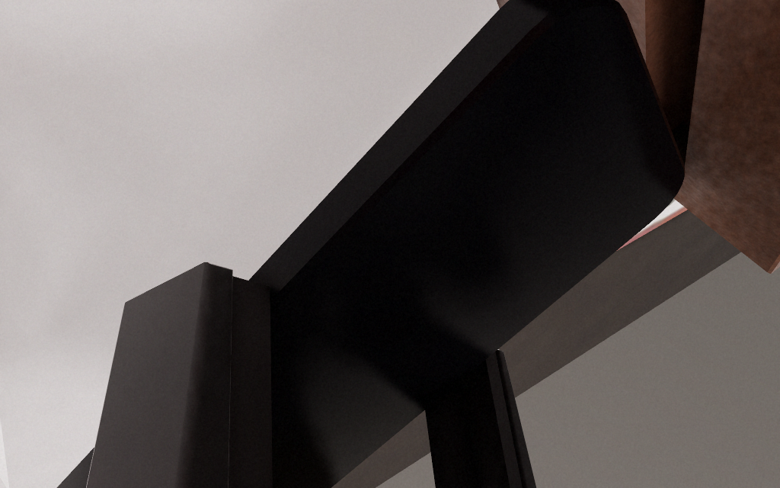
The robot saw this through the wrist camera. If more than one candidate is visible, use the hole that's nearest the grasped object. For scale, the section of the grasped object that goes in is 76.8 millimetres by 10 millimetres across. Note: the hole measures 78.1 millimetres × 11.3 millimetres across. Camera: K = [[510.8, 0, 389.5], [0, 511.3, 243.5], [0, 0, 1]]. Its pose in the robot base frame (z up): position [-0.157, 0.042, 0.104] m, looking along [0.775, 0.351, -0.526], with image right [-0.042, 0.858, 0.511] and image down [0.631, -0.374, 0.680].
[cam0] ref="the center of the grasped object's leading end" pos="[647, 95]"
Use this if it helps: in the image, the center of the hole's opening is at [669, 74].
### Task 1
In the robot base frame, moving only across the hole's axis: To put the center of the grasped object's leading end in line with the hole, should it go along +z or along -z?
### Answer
-z
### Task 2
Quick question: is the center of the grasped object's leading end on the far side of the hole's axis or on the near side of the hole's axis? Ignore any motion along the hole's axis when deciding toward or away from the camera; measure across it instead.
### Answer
Near side
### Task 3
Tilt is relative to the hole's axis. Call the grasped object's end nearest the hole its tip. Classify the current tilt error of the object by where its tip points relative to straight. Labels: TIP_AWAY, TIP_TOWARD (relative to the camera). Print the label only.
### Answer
TIP_TOWARD
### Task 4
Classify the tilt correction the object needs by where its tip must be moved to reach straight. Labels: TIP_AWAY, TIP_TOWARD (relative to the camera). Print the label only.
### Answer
TIP_AWAY
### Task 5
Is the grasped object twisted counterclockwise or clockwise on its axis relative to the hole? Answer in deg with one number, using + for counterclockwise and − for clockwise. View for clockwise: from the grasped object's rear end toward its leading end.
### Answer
5
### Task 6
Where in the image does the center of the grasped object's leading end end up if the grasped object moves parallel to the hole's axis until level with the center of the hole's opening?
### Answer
[674, 72]
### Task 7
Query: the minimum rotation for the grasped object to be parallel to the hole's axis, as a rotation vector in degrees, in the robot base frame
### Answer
[-2, -1, -9]
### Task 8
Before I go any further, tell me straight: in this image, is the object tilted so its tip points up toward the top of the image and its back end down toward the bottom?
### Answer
Yes
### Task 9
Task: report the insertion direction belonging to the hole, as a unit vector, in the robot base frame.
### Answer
[-0.54, 0.84, 0.00]
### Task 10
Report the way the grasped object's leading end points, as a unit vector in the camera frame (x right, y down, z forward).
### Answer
[0.69, -0.67, -0.28]
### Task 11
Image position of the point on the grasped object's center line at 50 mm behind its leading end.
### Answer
[453, 272]
